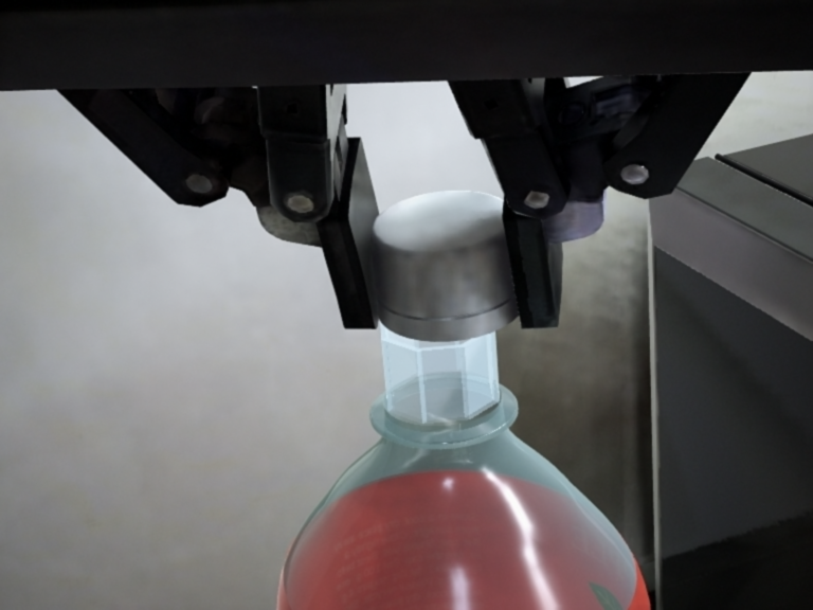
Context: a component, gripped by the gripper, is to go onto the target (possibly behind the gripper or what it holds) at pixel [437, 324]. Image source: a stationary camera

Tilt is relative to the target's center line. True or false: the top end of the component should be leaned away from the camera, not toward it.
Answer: True

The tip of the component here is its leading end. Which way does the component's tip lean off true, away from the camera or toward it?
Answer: Away

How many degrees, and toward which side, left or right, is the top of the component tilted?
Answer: 2 degrees, left

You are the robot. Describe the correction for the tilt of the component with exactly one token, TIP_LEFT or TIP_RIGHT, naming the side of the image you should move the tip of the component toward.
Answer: TIP_LEFT

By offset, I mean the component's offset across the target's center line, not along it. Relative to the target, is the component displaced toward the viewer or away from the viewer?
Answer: Toward the viewer

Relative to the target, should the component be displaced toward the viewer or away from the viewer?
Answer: Away from the viewer

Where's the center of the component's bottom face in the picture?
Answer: (451, 305)

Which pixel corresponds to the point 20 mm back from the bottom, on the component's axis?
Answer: (442, 219)

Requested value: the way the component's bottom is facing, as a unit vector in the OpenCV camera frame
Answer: [0.11, 0.88, 0.47]

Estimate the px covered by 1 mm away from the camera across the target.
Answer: 2.0

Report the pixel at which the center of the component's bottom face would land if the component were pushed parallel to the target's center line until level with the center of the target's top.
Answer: (453, 330)

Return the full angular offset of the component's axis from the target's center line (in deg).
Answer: 4 degrees
